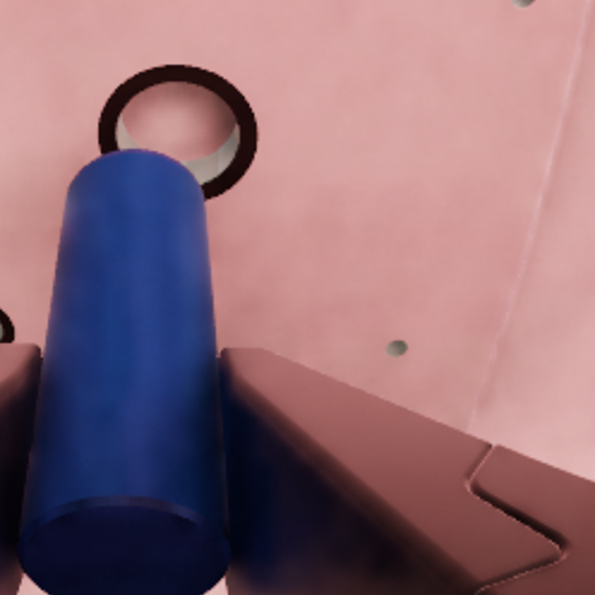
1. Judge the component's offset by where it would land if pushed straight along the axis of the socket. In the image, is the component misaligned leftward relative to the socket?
Yes
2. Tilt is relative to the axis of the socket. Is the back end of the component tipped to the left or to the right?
right
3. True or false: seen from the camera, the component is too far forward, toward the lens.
True
